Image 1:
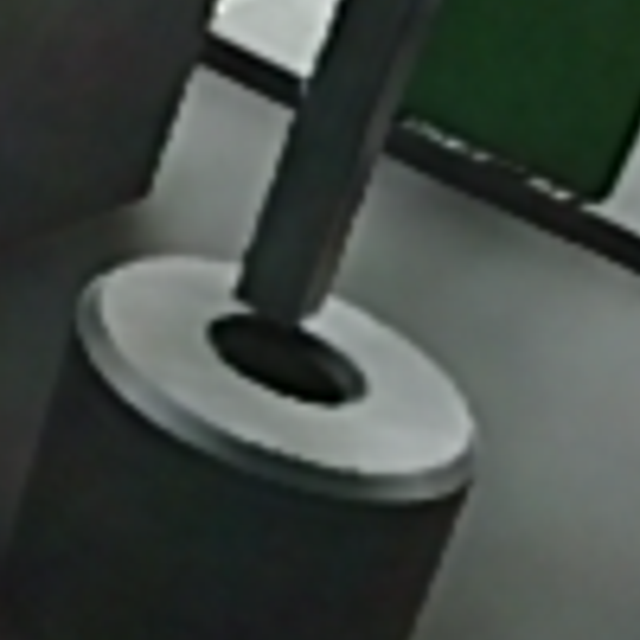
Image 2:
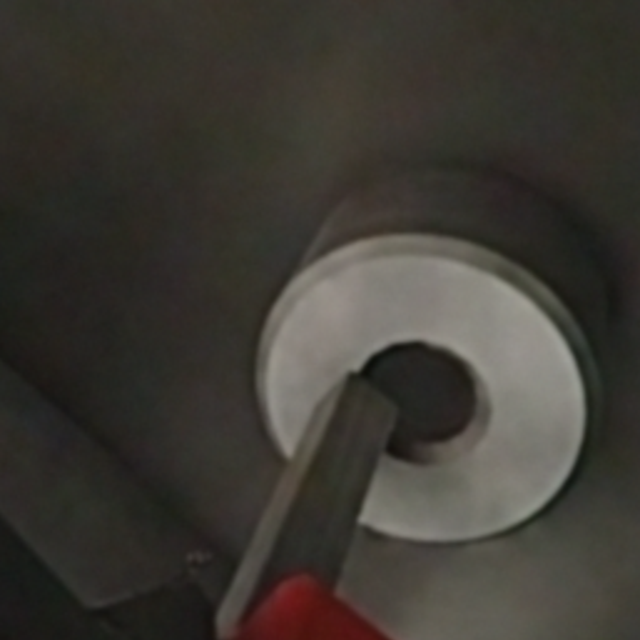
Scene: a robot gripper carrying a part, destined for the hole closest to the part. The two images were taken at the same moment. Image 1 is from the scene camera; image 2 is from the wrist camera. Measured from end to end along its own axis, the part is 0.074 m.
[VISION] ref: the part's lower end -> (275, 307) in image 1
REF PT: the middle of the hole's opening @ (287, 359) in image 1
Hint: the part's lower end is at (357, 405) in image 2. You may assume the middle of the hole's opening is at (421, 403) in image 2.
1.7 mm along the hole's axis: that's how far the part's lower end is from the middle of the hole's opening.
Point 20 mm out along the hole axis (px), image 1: (355, 182)
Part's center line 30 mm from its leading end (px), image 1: (372, 40)
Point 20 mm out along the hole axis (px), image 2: (393, 493)
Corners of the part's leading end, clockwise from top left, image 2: (351, 365), (401, 405), (362, 444), (313, 405)
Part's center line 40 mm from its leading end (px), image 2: (270, 617)
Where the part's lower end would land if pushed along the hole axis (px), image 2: (359, 398)
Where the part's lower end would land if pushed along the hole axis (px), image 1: (270, 321)

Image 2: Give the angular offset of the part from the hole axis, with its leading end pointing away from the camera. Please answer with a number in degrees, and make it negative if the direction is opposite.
-1

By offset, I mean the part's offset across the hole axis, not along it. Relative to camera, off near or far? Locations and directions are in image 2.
Far

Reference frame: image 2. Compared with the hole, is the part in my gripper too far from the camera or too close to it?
It's too far from the camera.

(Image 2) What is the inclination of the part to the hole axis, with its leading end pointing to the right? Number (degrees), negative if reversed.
0

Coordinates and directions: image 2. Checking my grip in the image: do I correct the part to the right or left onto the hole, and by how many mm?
Right, 7.4 mm
